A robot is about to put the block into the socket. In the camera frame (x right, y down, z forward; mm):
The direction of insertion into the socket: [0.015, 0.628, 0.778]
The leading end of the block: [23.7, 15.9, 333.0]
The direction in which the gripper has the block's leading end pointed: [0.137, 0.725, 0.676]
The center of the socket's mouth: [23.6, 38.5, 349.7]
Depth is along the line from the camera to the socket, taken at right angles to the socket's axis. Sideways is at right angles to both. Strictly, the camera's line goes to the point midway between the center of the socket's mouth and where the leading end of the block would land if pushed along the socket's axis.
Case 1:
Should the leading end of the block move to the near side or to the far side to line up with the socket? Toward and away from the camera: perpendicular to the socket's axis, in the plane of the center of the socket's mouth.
Near side

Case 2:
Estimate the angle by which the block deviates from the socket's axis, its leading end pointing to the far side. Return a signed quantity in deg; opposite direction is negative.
-7.3

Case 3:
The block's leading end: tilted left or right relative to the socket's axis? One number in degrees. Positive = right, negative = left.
7.8
